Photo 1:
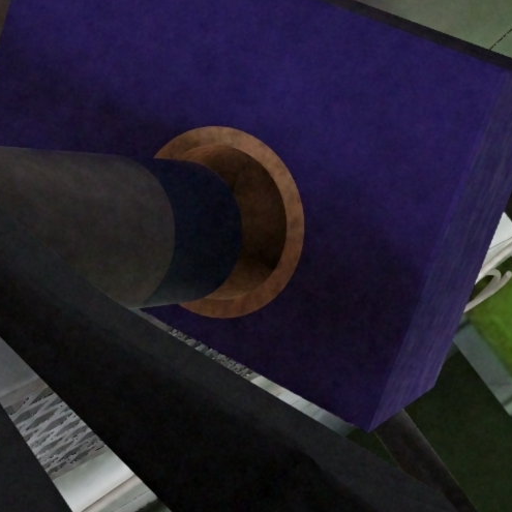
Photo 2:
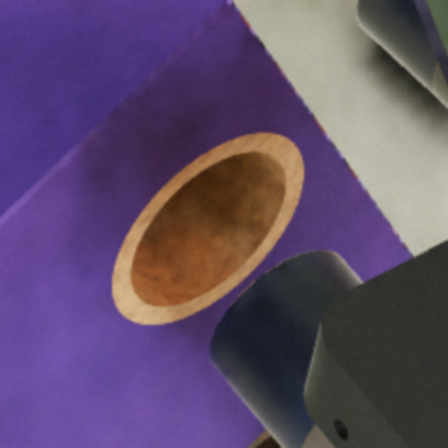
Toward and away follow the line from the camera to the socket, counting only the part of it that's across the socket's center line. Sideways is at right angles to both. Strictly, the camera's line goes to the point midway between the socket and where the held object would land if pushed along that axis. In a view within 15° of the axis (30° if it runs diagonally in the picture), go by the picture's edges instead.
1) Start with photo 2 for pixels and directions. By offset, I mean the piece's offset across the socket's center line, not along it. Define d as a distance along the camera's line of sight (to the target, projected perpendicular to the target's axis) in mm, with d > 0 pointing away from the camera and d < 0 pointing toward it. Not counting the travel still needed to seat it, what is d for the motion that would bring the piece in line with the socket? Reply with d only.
3
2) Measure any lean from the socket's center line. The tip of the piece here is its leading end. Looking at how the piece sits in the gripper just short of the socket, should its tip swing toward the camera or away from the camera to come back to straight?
Its tip should swing 2.9° away from the camera.
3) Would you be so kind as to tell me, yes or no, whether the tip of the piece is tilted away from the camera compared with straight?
No
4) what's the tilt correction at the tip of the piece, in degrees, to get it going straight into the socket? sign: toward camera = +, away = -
-2.9°
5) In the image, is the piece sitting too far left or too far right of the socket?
Left
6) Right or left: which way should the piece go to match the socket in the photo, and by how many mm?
Right, 1 mm
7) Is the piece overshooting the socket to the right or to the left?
left
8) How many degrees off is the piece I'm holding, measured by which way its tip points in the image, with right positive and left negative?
3.9°
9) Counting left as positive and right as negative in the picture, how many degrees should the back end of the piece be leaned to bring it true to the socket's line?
-3.9°
